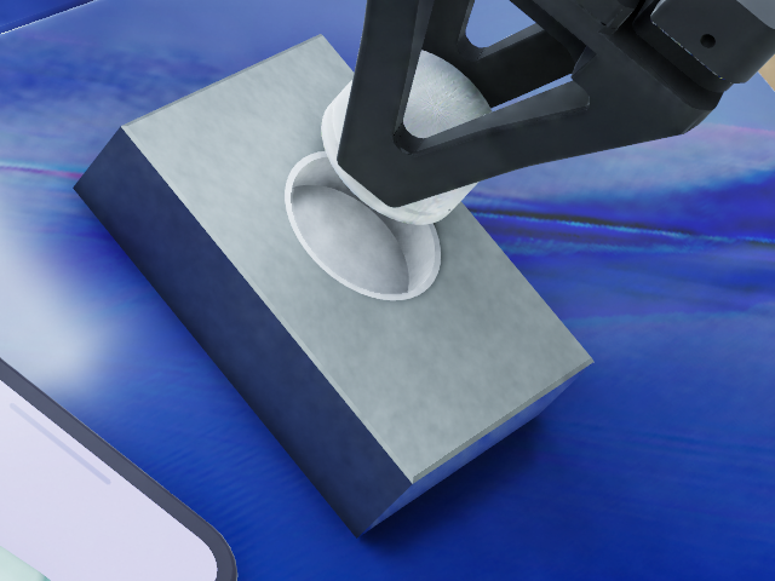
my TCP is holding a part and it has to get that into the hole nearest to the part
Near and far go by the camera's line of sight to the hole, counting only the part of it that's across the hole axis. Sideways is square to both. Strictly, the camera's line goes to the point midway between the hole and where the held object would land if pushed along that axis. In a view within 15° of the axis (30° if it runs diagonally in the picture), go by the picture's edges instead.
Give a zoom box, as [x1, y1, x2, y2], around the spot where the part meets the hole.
[180, 10, 570, 400]
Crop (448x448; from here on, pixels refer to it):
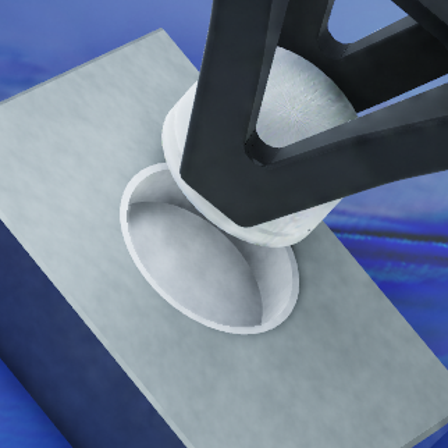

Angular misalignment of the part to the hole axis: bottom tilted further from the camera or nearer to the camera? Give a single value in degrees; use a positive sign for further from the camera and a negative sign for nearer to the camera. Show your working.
Bottom at [240, 170]
10 mm back along its center line: [273, 135]
If it were straight, that would be at [272, 135]
The difference has a component of 0.9 px further from the camera
At about 3.79 px/mm, that's 0.9 / 3.79 = 0.2 mm
Its top leans asin(0.2 / 10) = 1° that way, so its bottom points nearer to the camera
So: -1

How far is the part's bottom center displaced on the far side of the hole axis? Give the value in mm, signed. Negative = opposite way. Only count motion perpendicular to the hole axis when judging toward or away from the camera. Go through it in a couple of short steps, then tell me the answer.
Bottom at [240, 170], hole at [210, 247]
Gap along the axis ≈ 4.9 mm
Pushed straight in, it lands at [225, 187]
Its miss has a component of 54.4 px further from the camera
Scale that way ≈ 3.89 px/mm
Offset = 54.4 / 3.89 = 14.0 mm
So: 14.0

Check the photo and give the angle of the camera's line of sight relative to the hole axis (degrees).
49

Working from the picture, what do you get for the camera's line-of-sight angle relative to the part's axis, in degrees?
52
